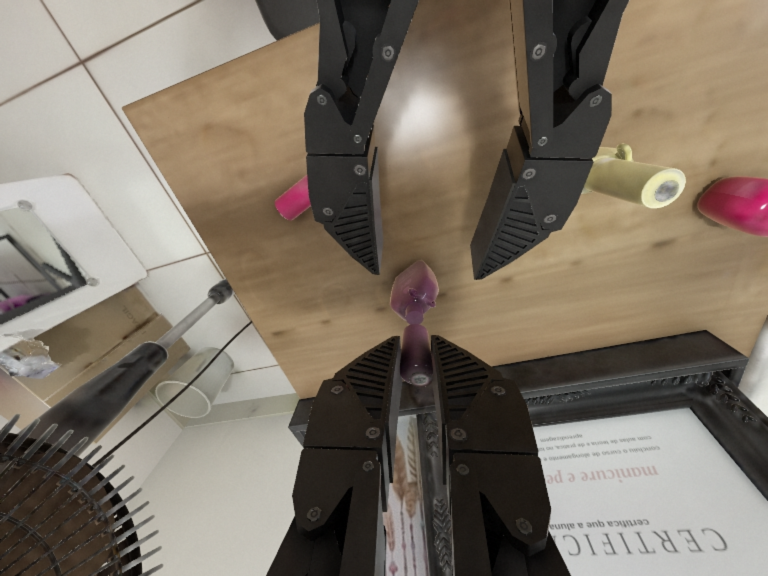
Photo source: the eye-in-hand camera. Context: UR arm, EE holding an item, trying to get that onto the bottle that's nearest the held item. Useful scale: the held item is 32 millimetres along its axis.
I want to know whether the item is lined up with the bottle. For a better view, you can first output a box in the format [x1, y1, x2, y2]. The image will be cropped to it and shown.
[360, 280, 480, 400]
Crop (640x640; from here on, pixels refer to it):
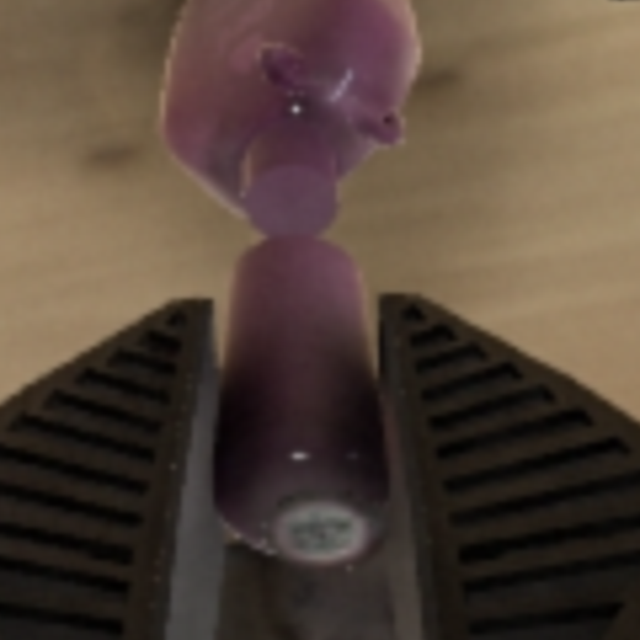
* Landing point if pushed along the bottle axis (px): x=292, y=205
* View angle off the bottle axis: 35°
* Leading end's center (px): x=295, y=283
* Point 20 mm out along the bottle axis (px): x=295, y=310
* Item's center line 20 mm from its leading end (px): x=298, y=415
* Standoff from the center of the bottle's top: 15.1 mm
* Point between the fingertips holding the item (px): x=299, y=421
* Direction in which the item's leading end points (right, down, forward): [0.08, -0.53, 0.84]
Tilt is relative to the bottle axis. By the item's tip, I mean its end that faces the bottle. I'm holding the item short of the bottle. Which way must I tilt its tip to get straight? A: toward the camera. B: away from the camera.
B
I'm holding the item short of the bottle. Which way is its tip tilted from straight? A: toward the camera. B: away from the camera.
A
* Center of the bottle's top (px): x=291, y=204
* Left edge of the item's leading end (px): x=227, y=284
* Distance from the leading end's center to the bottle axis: 0.2 mm
